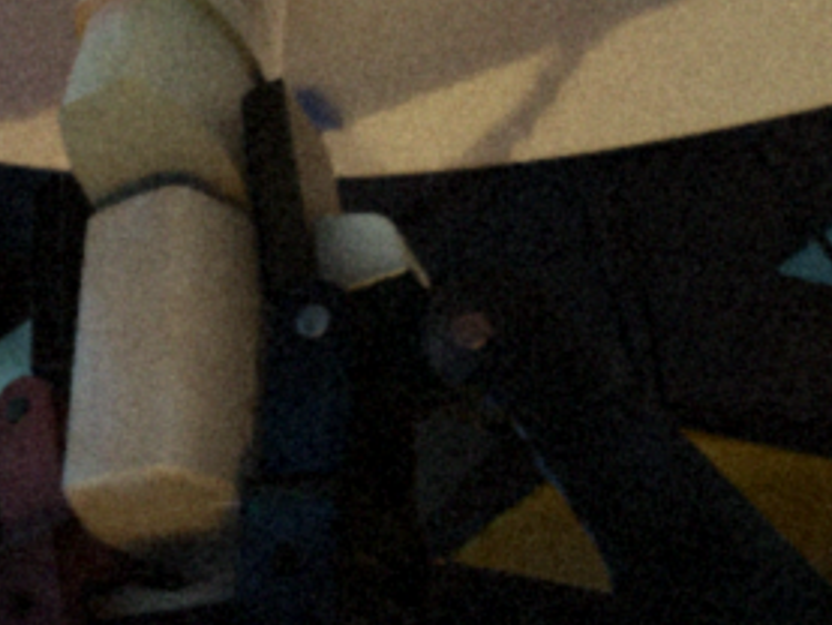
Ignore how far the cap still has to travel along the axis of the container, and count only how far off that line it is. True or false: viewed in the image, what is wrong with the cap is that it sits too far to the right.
True
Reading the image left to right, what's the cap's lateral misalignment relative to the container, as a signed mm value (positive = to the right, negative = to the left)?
+8.6 mm
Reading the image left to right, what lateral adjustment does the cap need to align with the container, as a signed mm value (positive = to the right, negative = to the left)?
-8.6 mm
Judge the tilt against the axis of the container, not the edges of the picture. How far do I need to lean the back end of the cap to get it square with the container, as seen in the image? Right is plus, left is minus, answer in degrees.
-5°
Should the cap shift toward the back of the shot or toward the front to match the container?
Toward the front
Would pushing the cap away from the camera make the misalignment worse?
Yes
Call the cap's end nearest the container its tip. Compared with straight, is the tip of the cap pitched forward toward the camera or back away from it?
The tip is pitched forward toward the camera.
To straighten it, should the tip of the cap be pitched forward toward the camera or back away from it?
The tip should be pitched back away from the camera.
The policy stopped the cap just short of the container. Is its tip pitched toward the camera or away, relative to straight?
Its tip is pitched toward the camera.
